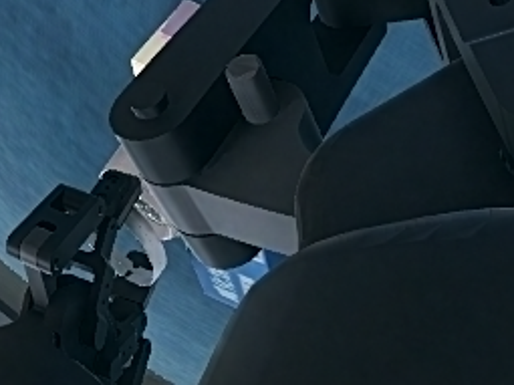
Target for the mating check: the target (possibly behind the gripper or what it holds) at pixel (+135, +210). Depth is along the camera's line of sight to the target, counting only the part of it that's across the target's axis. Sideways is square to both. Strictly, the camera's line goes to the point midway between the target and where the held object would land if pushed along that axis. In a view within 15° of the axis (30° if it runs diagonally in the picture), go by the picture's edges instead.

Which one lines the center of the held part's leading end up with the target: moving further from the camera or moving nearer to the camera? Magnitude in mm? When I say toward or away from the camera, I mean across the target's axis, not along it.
Can't tell exactly from this view: probably between 4 mm nearer and 12 mm further. A closer look or another angle would help.

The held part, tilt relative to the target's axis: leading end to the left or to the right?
right

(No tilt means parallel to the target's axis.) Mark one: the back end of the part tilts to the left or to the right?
left

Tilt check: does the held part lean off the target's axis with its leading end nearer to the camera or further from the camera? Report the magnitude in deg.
further, 9°

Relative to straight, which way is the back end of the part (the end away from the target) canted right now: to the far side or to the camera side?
Camera side
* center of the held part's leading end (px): (126, 230)
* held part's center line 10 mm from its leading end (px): (116, 240)
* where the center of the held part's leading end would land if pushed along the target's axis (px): (138, 212)
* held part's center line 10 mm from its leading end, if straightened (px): (118, 243)
